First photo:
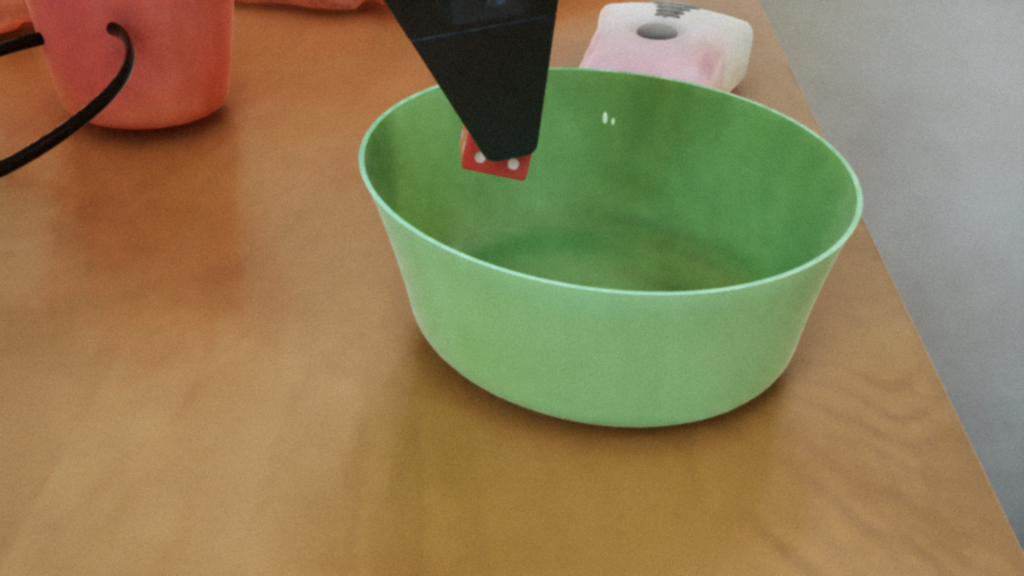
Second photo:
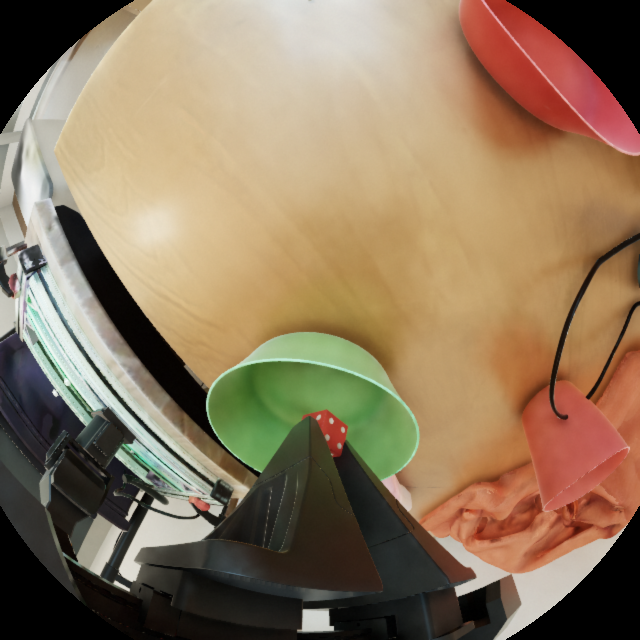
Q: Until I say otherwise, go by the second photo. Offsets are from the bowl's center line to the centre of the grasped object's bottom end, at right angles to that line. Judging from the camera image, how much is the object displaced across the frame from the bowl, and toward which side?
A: 6 mm toward the right

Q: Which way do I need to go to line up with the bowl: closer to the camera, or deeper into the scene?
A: Deeper into the scene.

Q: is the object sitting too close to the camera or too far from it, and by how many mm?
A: too close to the camera, 34 mm

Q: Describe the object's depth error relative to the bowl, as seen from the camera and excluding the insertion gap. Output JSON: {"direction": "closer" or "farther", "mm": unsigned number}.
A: {"direction": "closer", "mm": 34}

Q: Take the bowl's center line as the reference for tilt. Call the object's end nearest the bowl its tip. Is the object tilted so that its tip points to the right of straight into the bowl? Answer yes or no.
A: yes

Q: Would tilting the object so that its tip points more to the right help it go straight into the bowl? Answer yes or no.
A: no

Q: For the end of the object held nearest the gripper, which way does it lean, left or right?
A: left

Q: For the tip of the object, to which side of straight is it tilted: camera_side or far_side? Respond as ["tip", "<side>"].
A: ["tip", "camera_side"]

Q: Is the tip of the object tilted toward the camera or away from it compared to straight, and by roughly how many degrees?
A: Toward the camera, 10°
